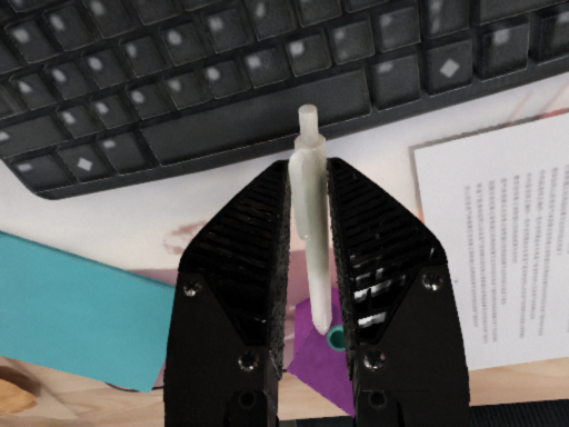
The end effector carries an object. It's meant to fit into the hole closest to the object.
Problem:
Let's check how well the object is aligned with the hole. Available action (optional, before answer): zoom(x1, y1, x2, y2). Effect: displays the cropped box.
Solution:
zoom(270, 260, 390, 380)
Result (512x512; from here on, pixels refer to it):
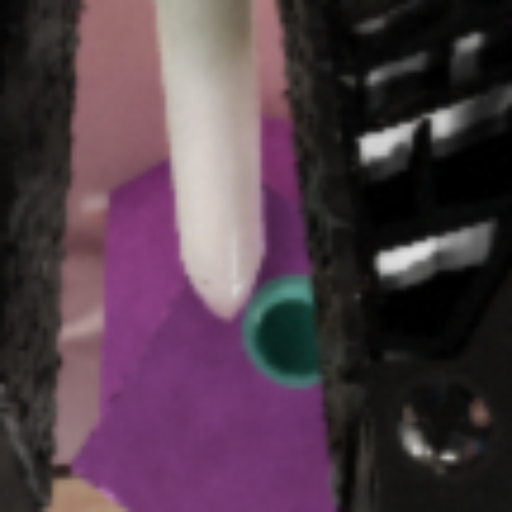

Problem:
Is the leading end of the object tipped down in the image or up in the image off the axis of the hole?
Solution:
down

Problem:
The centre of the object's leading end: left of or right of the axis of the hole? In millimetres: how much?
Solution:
left, 9.1 mm

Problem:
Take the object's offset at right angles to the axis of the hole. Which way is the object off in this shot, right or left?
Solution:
It's off to the left.
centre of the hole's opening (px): [296, 330]
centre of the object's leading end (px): [226, 314]
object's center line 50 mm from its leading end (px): [210, 103]
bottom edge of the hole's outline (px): [298, 377]
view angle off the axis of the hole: 4°
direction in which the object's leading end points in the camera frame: [0.10, 0.68, 0.73]

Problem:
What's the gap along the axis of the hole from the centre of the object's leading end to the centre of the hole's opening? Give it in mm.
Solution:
Unclear when looking along the axis: probably 0 to 9 mm. A look from the side would help.
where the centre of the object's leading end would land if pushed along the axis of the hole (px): [227, 317]
